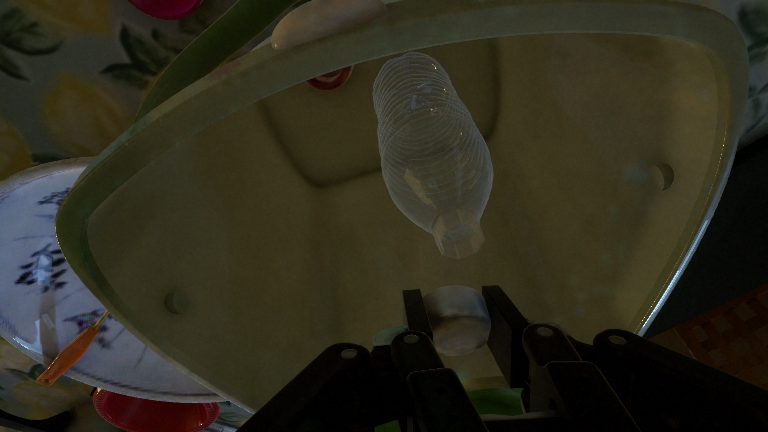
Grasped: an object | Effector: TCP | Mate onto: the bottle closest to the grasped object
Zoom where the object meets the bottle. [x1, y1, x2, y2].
[380, 210, 550, 380]
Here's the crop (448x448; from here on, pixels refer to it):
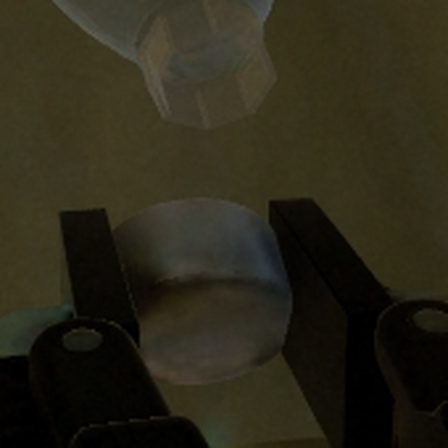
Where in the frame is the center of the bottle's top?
[212, 82]
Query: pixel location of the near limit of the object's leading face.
[167, 197]
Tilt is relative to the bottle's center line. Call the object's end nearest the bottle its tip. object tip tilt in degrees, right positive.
2
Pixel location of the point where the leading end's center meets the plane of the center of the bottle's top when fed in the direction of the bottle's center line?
[149, 107]
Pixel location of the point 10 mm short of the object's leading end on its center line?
[197, 309]
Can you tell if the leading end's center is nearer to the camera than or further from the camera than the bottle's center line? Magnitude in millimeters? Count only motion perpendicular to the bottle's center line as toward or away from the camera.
2 mm further
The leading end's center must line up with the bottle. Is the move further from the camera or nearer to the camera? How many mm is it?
2 mm nearer
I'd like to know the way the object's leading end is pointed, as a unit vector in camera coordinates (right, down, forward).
[-0.04, -0.63, 0.78]
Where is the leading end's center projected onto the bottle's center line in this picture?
[260, 229]
